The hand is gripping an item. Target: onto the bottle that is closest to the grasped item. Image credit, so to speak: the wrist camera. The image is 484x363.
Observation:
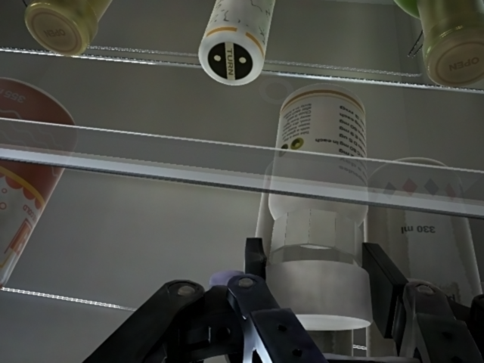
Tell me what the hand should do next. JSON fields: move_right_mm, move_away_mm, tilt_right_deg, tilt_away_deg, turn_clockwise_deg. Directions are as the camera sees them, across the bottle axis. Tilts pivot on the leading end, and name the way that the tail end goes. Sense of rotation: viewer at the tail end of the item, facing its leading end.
{"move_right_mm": 0.4, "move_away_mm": 0.1, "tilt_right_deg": -6, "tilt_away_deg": -6, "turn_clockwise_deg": 0}

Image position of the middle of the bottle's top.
(313, 264)

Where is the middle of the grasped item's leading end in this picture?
(312, 275)

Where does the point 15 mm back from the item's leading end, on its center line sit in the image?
(313, 313)

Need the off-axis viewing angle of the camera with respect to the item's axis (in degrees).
76 degrees

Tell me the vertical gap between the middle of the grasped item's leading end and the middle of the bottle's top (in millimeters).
5.0 mm

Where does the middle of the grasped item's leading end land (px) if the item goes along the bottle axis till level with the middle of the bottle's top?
(312, 263)

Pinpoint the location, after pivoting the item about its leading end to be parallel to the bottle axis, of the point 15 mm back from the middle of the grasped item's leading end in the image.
(309, 312)

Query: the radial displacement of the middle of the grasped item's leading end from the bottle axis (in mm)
0.4 mm

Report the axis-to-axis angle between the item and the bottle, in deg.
8 degrees
